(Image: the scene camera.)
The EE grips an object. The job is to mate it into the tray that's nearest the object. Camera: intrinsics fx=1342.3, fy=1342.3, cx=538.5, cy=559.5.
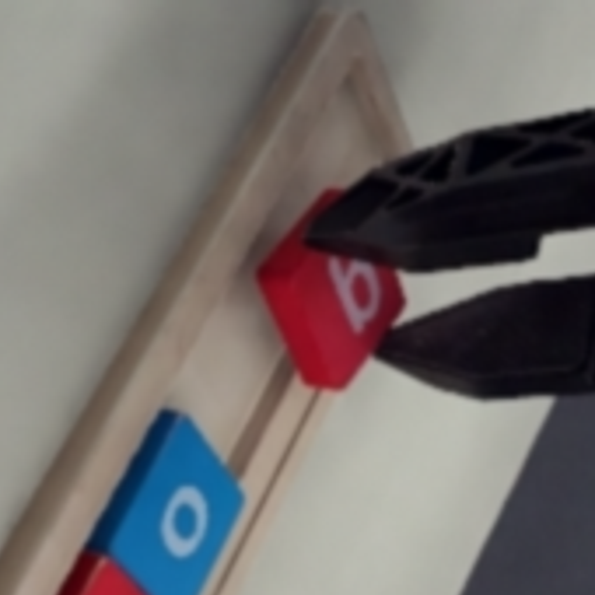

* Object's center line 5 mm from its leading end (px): (336, 290)
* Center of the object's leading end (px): (317, 288)
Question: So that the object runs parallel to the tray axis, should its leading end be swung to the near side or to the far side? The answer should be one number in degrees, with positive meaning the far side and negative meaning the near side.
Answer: -6
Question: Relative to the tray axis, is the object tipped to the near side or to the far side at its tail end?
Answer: Near side
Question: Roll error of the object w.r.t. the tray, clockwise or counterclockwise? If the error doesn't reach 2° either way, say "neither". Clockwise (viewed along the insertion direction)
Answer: Clockwise
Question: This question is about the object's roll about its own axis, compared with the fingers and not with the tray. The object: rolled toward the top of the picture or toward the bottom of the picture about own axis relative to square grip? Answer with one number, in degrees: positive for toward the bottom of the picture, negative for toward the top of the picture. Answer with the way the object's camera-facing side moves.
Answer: -9
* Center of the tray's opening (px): (297, 268)
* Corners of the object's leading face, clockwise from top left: (329, 182), (375, 301), (306, 391), (251, 273)
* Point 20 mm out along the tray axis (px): (377, 279)
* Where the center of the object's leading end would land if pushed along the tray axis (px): (300, 285)
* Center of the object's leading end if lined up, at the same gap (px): (314, 270)
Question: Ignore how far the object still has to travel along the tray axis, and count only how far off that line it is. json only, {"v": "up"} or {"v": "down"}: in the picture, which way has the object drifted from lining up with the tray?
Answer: {"v": "down"}
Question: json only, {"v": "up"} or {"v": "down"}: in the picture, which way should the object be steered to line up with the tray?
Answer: {"v": "up"}
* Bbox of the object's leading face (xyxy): [251, 182, 375, 391]
